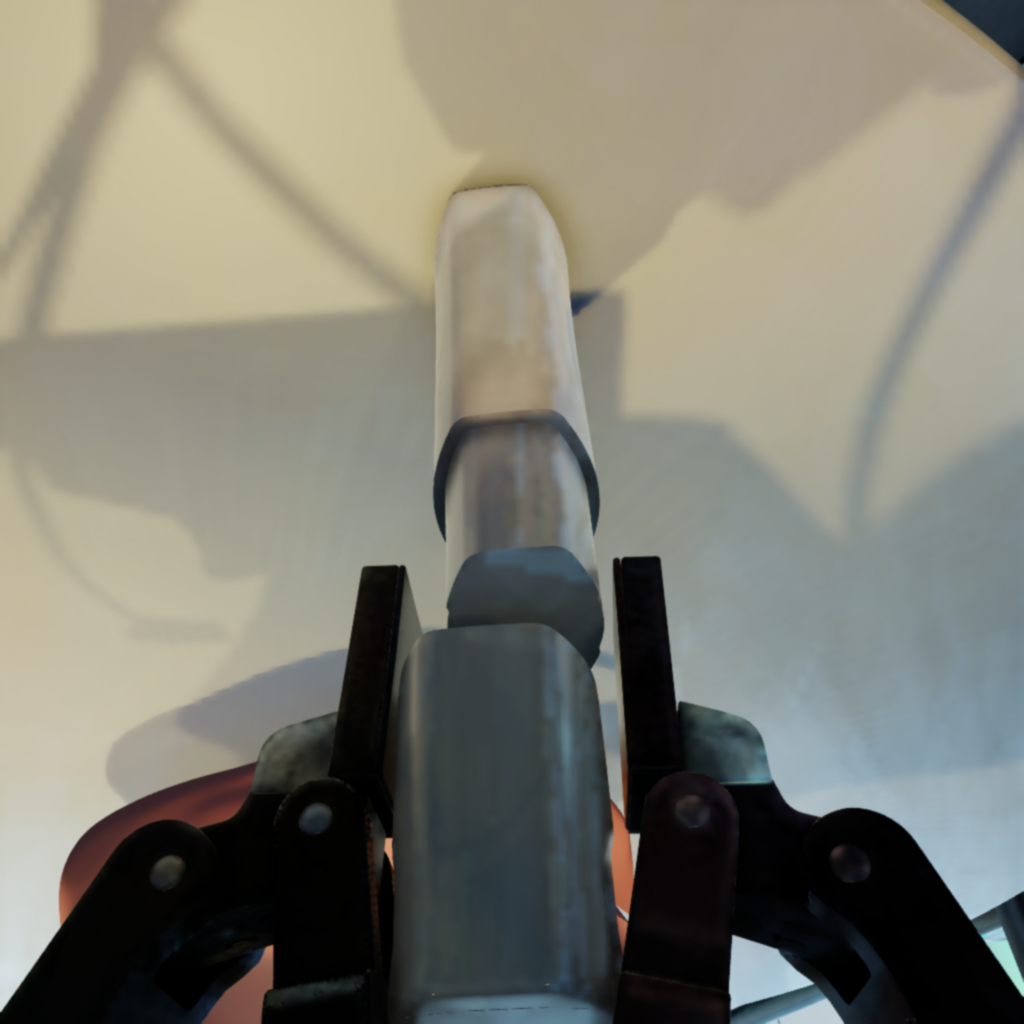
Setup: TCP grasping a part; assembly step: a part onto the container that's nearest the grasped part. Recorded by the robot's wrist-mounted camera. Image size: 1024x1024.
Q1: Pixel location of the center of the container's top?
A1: [525, 631]
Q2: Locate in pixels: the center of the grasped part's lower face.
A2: [499, 697]
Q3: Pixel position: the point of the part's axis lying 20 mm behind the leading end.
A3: [503, 833]
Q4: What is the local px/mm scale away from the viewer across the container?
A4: 3.6
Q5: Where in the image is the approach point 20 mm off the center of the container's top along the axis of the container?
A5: [532, 747]
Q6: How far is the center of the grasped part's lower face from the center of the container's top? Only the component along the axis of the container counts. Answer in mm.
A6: 10.8 mm
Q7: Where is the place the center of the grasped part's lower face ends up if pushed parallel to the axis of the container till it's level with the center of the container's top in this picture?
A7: [497, 637]
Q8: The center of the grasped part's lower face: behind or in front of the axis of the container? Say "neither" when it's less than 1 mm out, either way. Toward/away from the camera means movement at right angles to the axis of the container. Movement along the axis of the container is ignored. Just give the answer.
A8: behind
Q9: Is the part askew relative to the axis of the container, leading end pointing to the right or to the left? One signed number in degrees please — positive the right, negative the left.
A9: 1
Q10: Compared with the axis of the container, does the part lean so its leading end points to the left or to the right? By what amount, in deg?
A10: 1° right
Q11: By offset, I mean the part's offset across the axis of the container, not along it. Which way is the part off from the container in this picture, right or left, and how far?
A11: Left, 4.4 mm
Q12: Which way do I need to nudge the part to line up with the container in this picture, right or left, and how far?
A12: Right, 4.4 mm
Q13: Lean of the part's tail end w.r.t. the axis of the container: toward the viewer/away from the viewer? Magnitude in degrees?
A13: 6° away
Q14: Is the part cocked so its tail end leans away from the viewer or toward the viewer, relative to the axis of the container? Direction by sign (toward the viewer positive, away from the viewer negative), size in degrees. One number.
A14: -6
